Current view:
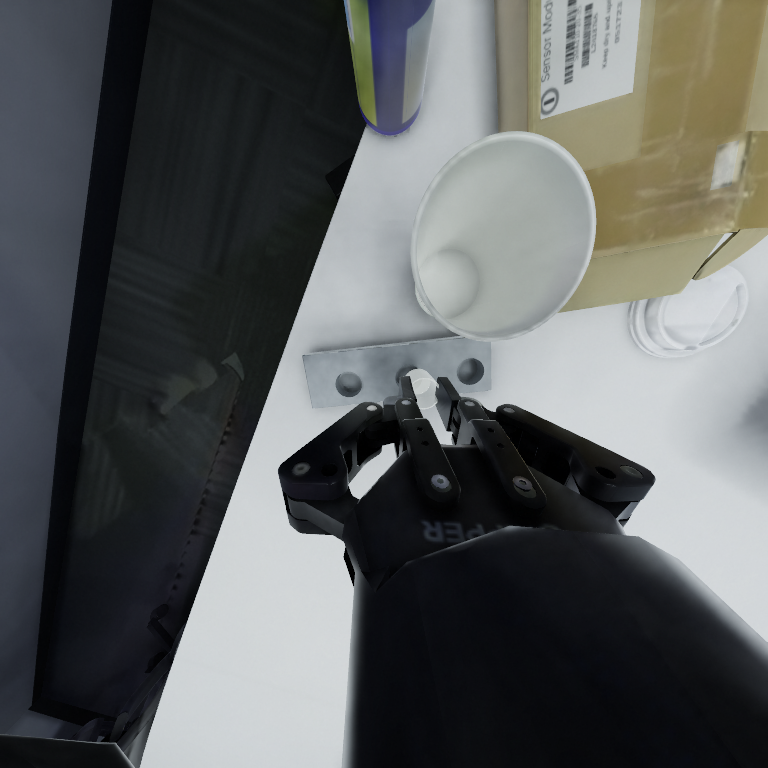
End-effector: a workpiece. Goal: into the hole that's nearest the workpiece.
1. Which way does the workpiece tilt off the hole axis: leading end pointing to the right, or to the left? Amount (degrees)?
Left, 2.5 degrees

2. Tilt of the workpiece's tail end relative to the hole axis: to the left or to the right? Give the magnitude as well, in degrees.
Right, 2.5 degrees

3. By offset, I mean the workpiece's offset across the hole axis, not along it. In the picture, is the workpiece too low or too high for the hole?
It's too high in the picture.

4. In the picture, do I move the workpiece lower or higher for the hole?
Move it lower in the picture.

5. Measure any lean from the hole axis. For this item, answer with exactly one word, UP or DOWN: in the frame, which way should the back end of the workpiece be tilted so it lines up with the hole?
UP

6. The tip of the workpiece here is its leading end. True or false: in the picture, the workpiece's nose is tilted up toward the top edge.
True

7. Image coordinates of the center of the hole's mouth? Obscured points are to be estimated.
(408, 378)

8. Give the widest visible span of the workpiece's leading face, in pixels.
28 px

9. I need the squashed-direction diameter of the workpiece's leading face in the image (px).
26 px

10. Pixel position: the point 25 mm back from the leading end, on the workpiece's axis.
(423, 392)

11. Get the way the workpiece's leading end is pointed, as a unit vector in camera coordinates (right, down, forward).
[-0.02, -0.30, 0.95]

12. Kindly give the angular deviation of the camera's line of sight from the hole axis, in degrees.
13.1 degrees

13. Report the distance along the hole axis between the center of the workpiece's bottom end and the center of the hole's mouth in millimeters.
Can't tell exactly from nearly end-on: about 10 to 33 mm. A look from the side would settle it.

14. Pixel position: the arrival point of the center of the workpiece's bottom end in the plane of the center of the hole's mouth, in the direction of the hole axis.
(414, 375)

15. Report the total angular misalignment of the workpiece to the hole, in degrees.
4.7 degrees
